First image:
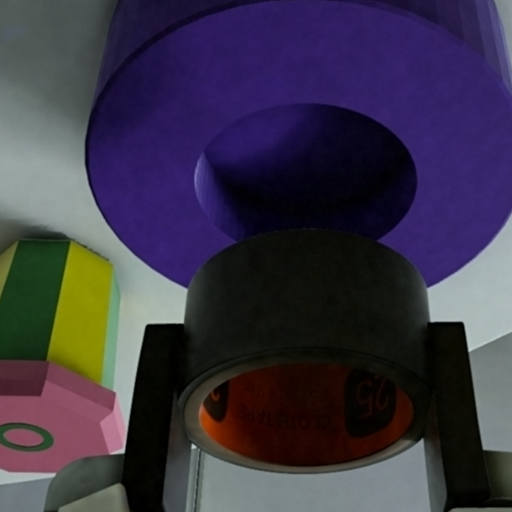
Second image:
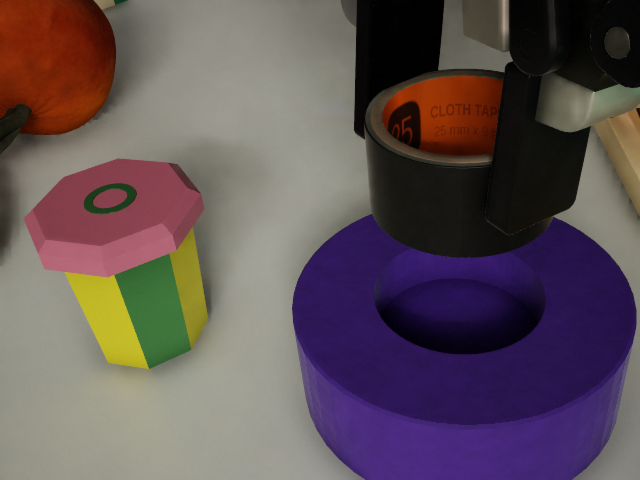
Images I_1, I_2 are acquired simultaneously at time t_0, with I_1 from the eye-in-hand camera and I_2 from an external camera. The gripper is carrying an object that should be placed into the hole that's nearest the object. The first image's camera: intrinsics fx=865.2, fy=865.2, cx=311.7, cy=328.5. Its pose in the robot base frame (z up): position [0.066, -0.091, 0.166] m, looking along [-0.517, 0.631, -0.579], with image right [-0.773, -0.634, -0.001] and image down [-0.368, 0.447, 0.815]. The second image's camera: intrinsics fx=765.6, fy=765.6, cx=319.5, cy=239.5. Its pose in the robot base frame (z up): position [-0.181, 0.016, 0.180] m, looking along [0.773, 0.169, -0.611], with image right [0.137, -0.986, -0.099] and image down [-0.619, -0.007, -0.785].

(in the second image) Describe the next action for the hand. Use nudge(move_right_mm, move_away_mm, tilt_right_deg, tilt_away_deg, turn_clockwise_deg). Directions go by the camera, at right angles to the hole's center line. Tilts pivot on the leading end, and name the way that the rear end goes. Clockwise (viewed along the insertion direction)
nudge(-0.4, 0.2, 0, 1, 0)
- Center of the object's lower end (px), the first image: [307, 305]
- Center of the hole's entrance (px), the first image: [306, 188]
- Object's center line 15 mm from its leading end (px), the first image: [307, 370]
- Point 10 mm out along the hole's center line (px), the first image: [305, 223]
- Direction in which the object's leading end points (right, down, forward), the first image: [-0.01, -0.82, 0.57]
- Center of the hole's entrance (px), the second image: [457, 292]
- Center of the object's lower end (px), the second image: [460, 200]
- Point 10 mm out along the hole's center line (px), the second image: [458, 265]
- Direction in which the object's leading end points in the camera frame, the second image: [0.10, 0.78, 0.62]
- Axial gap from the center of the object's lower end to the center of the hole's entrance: 31.6 mm
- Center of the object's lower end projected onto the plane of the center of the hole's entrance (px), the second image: [459, 293]
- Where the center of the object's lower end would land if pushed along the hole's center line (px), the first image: [307, 188]

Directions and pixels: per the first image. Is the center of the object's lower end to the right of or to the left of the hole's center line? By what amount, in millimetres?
0.4 mm right

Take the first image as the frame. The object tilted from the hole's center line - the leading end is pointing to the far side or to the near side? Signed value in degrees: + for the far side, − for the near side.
0
